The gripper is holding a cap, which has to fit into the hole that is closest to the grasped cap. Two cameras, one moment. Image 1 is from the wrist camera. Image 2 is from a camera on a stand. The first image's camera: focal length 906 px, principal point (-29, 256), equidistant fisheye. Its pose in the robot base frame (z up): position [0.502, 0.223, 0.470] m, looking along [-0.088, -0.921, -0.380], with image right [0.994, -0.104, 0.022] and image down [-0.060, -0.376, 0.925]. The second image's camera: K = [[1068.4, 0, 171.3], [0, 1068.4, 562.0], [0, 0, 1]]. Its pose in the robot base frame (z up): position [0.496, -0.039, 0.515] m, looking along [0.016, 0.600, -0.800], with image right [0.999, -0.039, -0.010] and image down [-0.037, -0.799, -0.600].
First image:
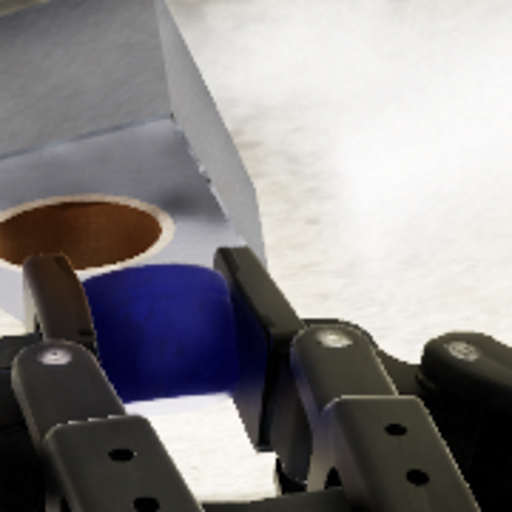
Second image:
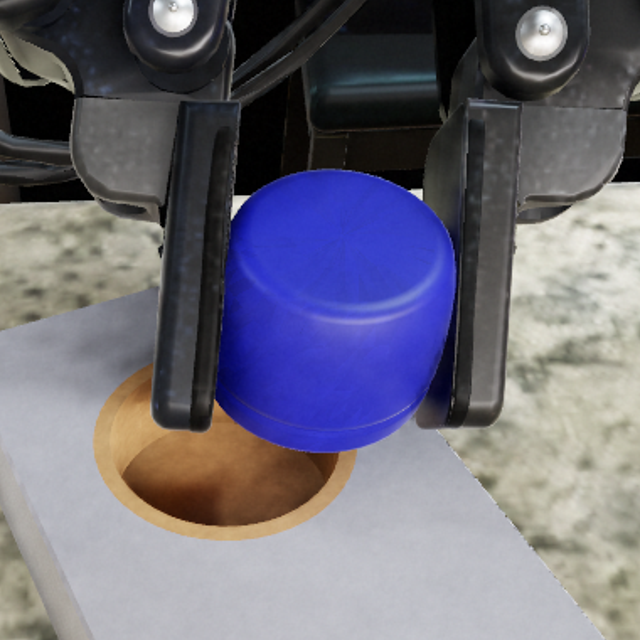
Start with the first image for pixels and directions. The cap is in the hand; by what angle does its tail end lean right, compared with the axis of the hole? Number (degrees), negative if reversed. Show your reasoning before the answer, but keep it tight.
Leading end at (143, 284)
20 mm back along its center line: (154, 393)
If it were straight, that would be at (153, 391)
The difference has a component of 1.8 px right
At about 5.67 px/mm, that's 1.8 / 5.67 = 0.3 mm
Its tail end leans asin(0.3 / 20) = 1° that way, so its leading end points left
Final answer: 1

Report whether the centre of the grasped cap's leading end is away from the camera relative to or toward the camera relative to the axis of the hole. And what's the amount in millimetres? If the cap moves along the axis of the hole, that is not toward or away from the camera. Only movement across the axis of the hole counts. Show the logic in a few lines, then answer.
The first image: leading end at (143, 284), hole at (74, 239)
The second image: leading end at (313, 371), hole at (224, 437)
Let g be the gap along the axis, d the offset away from the first image's camera, and s the offset to the right in the first image
s ≈ 12.0 mm
In the first image it looks 9.0 mm out along the axis: 0.92 g + 0.39 d - 0.02 s = 9.0
In the second image it looks 9.4 mm out along the axis: 0.69 g - 0.71 d + 0.12 s = 9.4
Solving: g = 10.5 mm, d = -1.0 mm
Final answer: toward, 1.0 mm

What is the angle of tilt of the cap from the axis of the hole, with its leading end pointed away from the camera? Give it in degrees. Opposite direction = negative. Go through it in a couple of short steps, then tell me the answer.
If it were straight, the cap would be seen about 70° from end-on
It's seen about 76° from end-on
Its tail end leans 76 - 70 = 6° away from the camera, so its leading end points toward the camera
Final answer: -6
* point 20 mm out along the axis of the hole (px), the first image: (81, 341)
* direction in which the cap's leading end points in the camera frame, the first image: [-0.06, -0.96, 0.29]
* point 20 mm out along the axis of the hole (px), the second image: (229, 328)
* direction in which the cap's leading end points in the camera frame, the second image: [-0.02, 0.52, 0.86]
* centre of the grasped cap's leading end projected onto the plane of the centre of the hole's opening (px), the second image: (306, 425)
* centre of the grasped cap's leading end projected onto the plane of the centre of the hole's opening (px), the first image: (138, 231)

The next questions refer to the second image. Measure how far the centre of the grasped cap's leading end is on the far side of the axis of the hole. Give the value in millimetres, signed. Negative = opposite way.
3.6
